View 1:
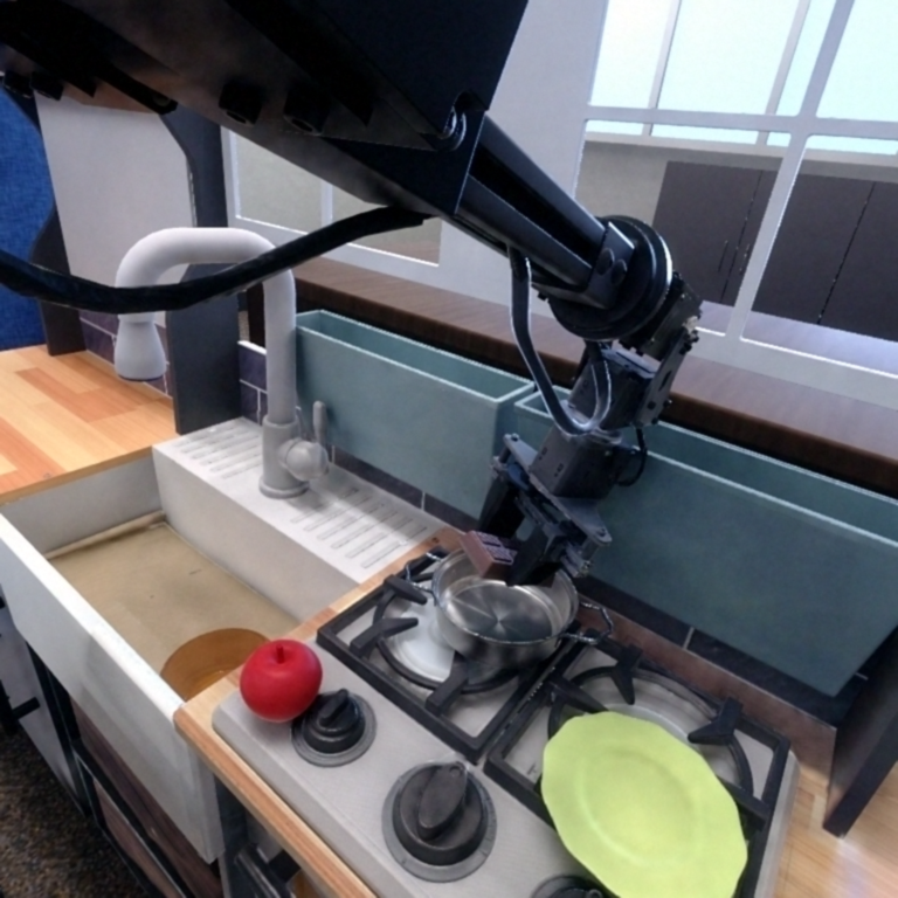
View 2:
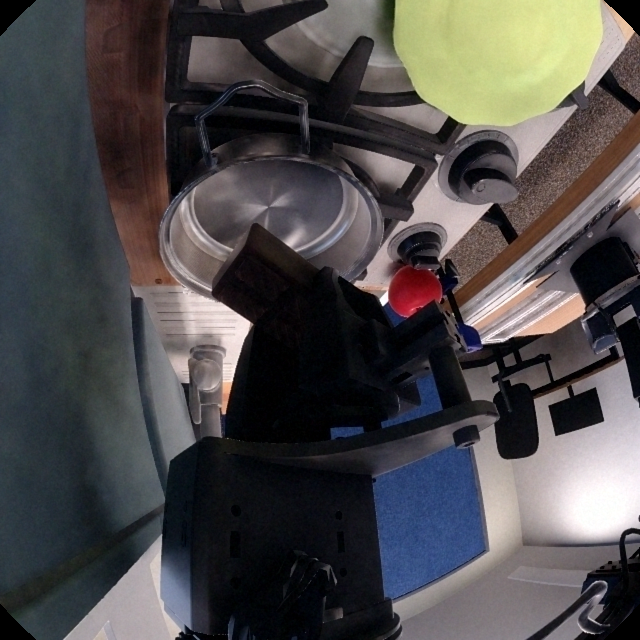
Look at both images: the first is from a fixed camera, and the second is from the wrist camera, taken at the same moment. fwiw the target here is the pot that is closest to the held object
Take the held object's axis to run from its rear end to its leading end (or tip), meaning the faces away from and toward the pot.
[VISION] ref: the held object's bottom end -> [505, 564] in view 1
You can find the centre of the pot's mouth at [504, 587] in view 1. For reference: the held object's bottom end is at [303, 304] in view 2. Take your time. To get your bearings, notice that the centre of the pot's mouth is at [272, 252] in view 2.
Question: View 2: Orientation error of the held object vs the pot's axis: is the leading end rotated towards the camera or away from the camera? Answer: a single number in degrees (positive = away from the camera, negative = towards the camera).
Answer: 24
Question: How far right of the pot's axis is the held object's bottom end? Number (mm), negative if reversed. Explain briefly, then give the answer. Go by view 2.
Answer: Leading end at [303, 304], pot at [272, 252]
Gap along the axis ≈ 26.9 mm
Pushed straight in, it lands at [295, 250]
Its miss has a component of 23.5 px right
Scale that way ≈ 2.3 px/mm
Offset = 23.5 / 2.3 = 10.2 mm
So: 10.2
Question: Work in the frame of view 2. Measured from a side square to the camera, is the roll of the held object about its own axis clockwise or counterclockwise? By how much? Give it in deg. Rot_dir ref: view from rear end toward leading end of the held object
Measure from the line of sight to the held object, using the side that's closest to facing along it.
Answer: 27 degrees clockwise
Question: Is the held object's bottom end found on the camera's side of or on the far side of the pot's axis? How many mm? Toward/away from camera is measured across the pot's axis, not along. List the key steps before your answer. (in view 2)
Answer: View 2: leading end at [303, 304], pot at [272, 252]
View 1: leading end at [505, 564], pot at [504, 587]
Let g be the gap along the axis, d the offset away from view 2's camera, and s the offset to the right in view 2
s ≈ 10.2 mm
In view 2 it looks 21.0 mm out along the axis: 0.78 g + 0.63 d - 0.03 s = 21.0
In view 1 it looks -2.4 mm across the axis (right is positive): -0.99 d - 0.17 s = -2.4
Solving: g = 26.8 mm, d = 0.7 mm
So: 0.7 mm to the far side
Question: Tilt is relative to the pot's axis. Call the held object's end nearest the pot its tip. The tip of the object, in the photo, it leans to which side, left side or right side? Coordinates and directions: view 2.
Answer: right
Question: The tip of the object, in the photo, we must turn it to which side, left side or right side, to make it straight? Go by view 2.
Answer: left
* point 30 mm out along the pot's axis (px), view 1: [511, 552]
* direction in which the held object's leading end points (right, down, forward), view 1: [-0.55, 0.78, 0.30]
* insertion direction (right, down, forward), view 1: [-0.10, 0.88, 0.46]
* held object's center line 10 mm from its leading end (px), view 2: [299, 321]
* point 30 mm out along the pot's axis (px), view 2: [278, 313]
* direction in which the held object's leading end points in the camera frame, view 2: [0.11, -0.65, 0.75]
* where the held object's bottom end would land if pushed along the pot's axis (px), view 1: [499, 597]
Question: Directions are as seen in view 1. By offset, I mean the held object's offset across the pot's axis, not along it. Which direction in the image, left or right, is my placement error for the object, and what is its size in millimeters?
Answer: Left, 2.4 mm
